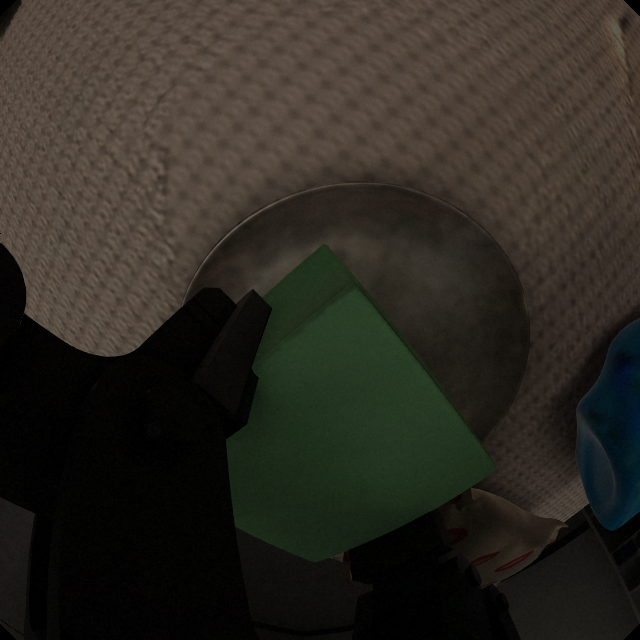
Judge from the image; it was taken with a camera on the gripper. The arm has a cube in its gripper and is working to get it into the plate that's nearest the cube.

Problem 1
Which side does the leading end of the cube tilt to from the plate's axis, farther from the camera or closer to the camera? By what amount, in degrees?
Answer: farther, 0.3 degrees
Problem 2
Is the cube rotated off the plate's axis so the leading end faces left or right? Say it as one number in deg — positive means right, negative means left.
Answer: -3.9
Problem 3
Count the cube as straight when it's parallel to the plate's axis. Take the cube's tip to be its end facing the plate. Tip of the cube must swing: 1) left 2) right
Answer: 2
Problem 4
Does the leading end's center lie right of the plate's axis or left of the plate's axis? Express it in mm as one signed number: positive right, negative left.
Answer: -13.7
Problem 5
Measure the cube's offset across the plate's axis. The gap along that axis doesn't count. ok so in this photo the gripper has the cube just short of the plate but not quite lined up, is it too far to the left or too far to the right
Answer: too far to the left
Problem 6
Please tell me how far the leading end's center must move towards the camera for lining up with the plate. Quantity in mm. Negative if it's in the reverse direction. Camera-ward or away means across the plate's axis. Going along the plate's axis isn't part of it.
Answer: -18.8
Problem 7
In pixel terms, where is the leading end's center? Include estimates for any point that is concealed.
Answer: (316, 356)
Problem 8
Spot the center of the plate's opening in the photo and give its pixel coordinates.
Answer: (360, 389)
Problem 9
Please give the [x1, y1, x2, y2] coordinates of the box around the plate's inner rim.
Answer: [178, 187, 526, 497]
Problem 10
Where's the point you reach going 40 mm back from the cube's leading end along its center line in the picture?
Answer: (324, 451)
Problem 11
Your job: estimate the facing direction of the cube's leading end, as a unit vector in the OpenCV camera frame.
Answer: [-0.04, -0.36, 0.93]
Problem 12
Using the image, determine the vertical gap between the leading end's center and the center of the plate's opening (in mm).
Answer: 7.5 mm
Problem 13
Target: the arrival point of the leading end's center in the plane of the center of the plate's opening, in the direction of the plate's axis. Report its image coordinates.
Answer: (317, 345)
